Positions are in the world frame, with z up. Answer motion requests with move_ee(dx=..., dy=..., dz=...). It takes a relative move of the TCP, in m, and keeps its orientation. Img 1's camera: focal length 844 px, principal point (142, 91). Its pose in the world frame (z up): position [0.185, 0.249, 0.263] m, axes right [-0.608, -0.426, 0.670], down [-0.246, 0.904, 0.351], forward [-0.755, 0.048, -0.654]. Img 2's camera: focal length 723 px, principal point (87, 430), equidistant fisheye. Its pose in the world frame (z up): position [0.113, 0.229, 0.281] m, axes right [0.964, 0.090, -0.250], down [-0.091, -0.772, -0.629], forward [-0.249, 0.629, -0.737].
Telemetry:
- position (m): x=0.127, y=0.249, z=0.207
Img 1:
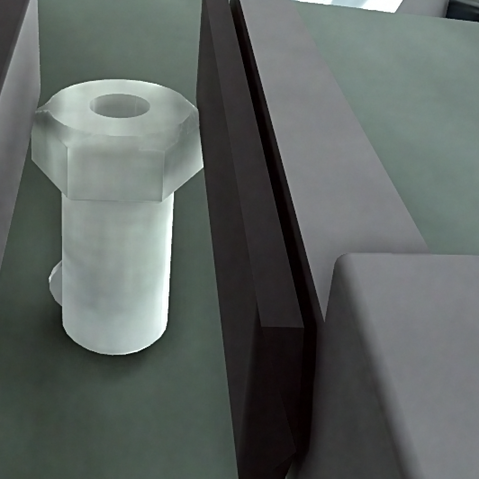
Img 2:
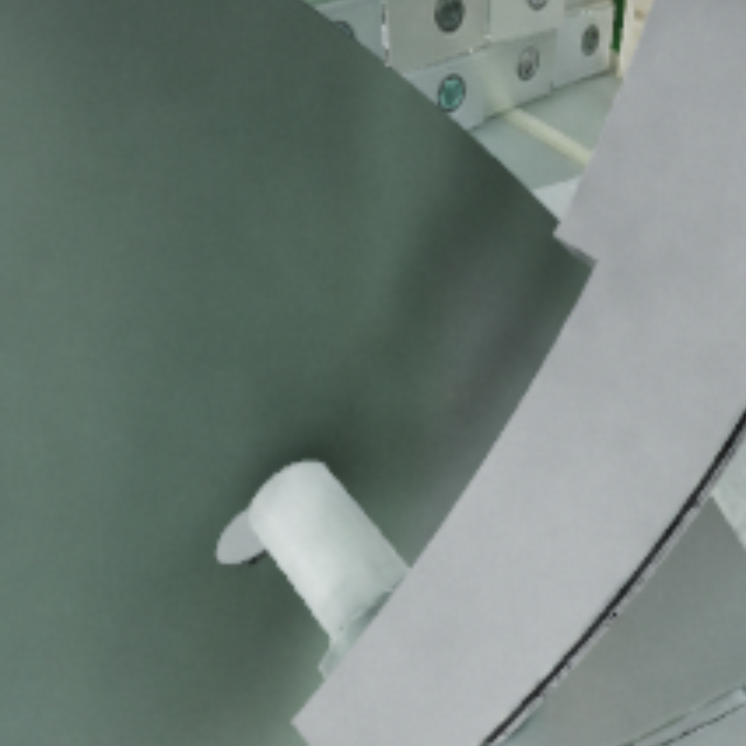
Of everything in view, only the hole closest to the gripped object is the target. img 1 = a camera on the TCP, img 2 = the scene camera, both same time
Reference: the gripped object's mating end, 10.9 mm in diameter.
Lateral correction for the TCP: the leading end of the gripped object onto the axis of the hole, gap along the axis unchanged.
move_ee(dx=-0.003, dy=-0.003, dz=-0.007)
